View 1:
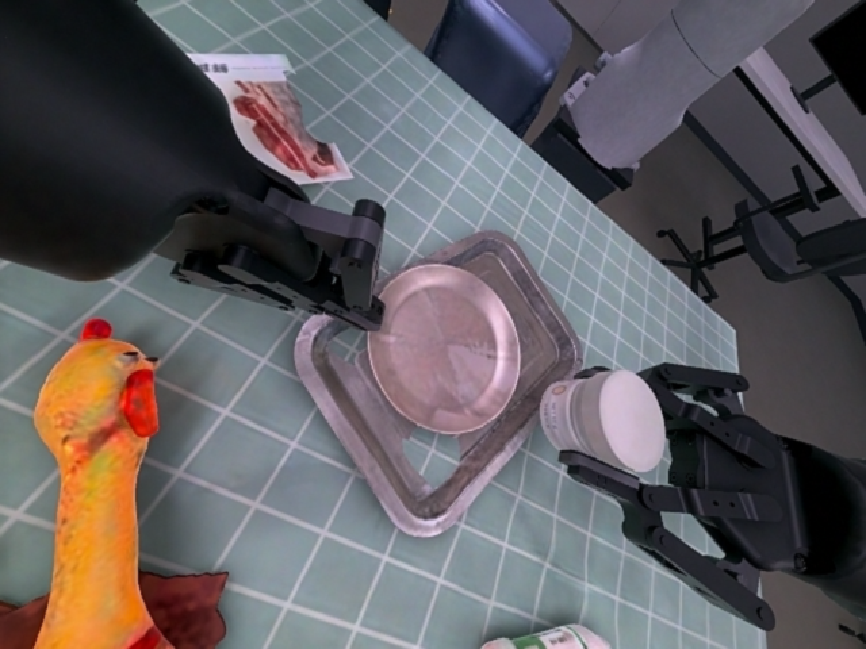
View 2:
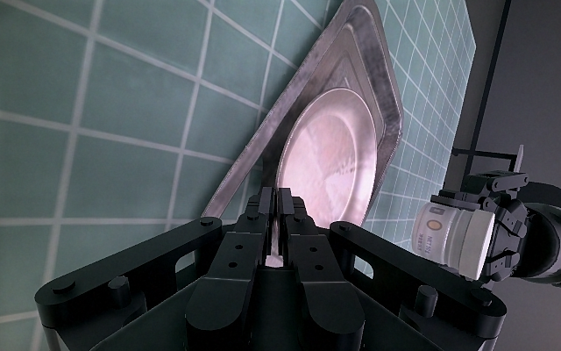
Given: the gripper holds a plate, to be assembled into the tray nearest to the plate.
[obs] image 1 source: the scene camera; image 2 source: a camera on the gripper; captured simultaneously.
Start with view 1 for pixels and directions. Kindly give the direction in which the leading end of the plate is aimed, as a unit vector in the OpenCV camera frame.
[-0.42, 0.27, 0.87]

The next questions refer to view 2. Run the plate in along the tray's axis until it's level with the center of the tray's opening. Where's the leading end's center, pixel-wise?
[319, 178]

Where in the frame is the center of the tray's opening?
[337, 169]

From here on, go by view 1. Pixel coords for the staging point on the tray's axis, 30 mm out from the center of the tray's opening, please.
[490, 342]

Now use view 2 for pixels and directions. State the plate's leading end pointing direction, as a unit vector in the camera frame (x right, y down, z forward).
[-0.74, -0.18, 0.65]

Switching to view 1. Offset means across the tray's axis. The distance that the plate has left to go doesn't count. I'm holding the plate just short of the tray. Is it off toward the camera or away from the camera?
It's off toward the camera.

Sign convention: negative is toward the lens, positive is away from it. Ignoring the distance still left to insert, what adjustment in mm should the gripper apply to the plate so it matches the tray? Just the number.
23.6

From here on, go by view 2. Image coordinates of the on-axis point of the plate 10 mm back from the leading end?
[334, 182]

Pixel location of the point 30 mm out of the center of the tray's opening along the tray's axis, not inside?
[370, 176]

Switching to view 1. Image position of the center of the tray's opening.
[470, 349]

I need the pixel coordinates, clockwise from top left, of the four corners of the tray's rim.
[296, 337], [499, 232], [581, 357], [425, 534]

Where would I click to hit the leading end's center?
[446, 345]

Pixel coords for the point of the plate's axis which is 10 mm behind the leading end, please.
[452, 343]

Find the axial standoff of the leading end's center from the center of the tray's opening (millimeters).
3.8 mm

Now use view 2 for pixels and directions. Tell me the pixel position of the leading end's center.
[323, 179]

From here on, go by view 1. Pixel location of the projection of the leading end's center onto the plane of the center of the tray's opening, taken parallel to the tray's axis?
[444, 346]

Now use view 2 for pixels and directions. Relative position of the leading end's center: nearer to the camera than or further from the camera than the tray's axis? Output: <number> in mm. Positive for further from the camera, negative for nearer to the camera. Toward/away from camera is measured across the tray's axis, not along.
-23.8
